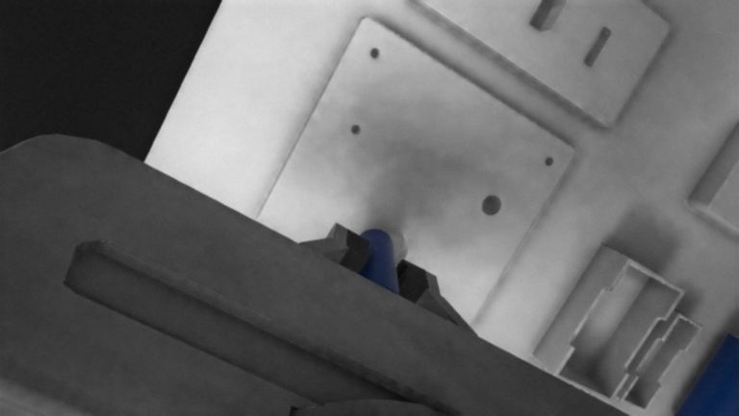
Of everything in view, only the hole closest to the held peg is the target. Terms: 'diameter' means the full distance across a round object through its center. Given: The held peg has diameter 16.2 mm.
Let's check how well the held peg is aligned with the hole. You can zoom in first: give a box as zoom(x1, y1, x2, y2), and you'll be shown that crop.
zoom(310, 190, 430, 310)
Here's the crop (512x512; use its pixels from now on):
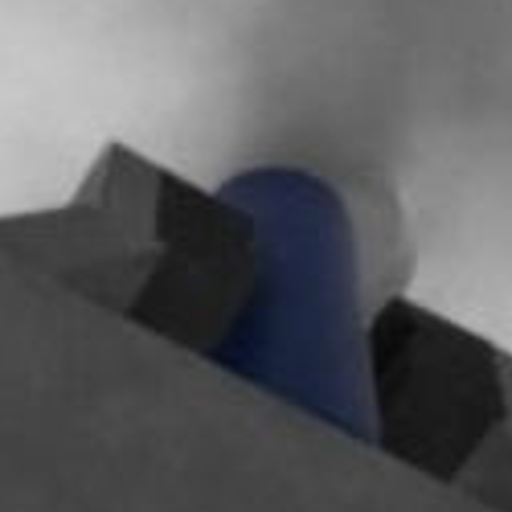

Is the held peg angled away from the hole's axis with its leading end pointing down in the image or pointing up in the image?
up

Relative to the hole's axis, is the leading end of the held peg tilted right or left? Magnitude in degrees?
right, 11°

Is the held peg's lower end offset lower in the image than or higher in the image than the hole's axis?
higher
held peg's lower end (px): [274, 240]
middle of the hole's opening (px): [338, 250]
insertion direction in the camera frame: [-0.19, -0.25, 0.95]
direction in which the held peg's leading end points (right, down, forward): [0.00, -0.34, 0.94]
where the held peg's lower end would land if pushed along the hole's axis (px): [270, 233]
